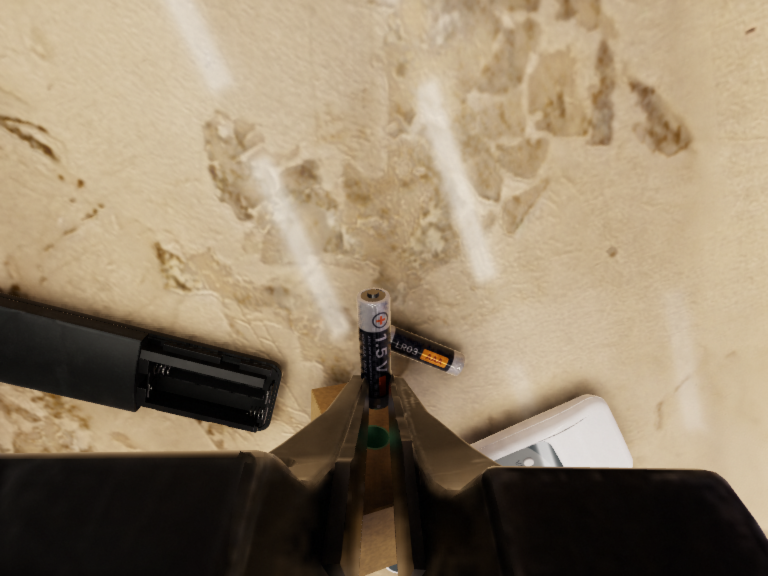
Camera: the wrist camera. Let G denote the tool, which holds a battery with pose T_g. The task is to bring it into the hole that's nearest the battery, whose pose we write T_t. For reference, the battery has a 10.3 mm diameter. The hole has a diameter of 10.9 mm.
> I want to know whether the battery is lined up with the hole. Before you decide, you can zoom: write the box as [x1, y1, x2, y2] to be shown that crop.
[320, 300, 500, 480]
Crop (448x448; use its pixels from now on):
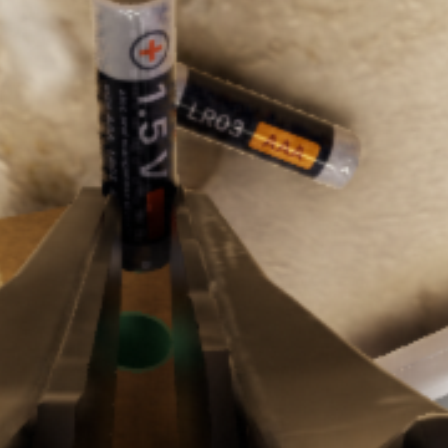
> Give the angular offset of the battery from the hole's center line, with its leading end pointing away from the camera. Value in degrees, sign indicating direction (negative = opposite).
+7
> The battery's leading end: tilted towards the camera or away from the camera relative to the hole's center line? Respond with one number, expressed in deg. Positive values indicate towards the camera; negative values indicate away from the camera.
-7
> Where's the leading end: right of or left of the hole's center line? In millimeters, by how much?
0 mm
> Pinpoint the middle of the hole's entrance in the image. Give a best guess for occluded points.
[134, 340]
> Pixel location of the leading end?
[141, 247]
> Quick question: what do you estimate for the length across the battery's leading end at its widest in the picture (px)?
72 px
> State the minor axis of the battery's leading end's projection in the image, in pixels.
52 px
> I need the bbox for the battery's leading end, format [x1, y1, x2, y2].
[105, 222, 177, 274]
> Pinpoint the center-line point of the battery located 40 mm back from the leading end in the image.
[133, 9]
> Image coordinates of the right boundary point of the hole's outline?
[171, 344]
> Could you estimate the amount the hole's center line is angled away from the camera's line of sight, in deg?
47°
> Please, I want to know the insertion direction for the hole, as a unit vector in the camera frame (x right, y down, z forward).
[-0.09, 0.92, 0.39]
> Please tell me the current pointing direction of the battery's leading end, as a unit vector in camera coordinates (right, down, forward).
[0.02, 0.87, 0.50]
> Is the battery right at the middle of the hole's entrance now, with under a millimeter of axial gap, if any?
No
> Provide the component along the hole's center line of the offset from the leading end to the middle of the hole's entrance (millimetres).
17 mm
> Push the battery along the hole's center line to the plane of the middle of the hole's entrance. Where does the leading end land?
[132, 338]
